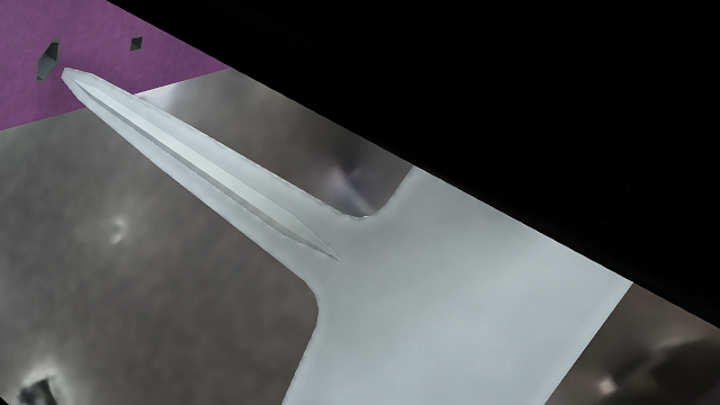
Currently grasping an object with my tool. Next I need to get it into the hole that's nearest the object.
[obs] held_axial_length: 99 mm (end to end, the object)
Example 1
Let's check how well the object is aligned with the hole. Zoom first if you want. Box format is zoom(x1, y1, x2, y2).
zoom(0, 0, 230, 230)
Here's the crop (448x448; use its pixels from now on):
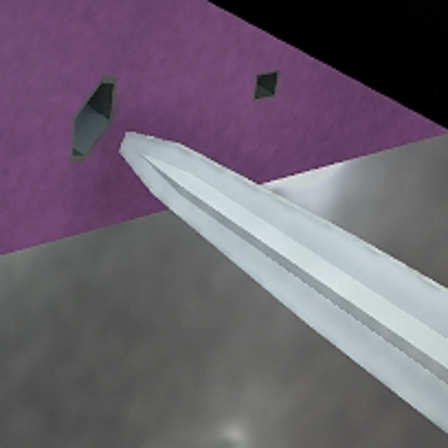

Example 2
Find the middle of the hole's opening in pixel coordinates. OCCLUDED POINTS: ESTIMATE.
(93, 119)

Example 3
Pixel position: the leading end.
(126, 141)

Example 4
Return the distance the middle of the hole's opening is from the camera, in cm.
13.6 cm

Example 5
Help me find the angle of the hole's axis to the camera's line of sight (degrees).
47°

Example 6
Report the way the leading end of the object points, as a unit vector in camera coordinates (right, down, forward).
[-0.82, -0.53, 0.21]

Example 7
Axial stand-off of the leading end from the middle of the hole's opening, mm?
5.4 mm

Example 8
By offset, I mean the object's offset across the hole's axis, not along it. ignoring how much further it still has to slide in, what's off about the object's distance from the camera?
it's too close

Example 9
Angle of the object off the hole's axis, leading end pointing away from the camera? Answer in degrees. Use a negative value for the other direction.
-4

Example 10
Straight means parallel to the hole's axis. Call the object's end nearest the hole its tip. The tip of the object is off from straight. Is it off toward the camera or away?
toward

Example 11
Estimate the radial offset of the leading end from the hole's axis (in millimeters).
0.9 mm
